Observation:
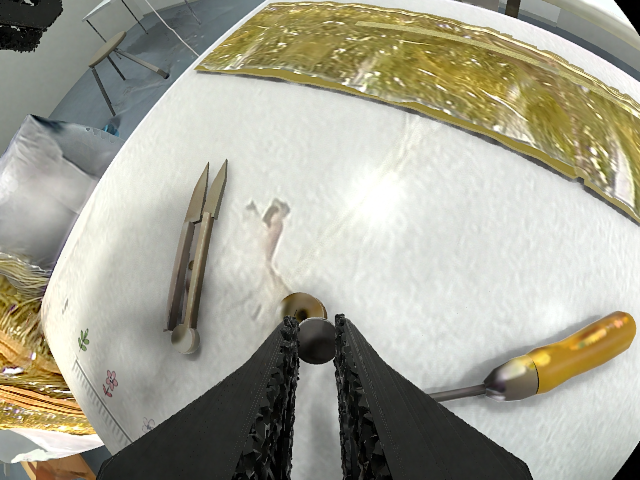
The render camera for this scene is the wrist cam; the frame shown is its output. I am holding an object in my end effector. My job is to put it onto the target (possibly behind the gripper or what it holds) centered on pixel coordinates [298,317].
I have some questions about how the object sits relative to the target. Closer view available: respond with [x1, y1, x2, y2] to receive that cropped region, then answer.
[250, 210, 460, 420]
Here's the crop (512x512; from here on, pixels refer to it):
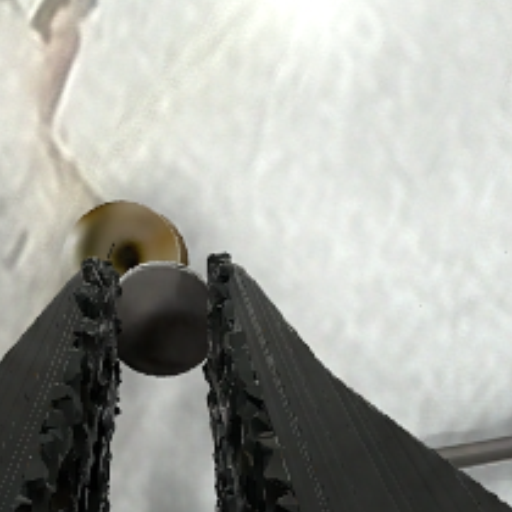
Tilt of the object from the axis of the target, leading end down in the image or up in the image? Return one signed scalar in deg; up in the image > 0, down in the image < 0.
+14.7
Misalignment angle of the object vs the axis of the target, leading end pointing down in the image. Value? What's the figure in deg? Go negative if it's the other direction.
-14.7
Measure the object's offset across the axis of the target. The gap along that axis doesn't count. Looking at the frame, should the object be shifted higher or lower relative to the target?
Higher
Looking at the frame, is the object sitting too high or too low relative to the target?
Too low
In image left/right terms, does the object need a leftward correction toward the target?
Yes
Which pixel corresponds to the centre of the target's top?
(118, 261)
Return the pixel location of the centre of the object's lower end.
(162, 315)
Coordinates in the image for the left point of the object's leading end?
(105, 318)
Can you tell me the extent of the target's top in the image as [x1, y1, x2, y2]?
[61, 200, 179, 323]
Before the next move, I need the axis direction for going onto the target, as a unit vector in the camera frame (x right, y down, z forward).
[0.23, 0.33, 0.91]
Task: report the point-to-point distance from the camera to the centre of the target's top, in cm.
13.5 cm
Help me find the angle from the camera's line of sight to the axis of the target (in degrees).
18.0°
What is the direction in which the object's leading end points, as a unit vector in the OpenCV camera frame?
[0.00, 0.09, 1.00]
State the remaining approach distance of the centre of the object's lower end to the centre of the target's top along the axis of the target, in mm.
25 mm
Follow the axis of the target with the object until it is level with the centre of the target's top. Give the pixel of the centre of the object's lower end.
(195, 316)
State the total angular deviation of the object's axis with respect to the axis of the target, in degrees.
19.8°
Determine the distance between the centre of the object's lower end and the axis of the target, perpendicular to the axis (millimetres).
18 mm
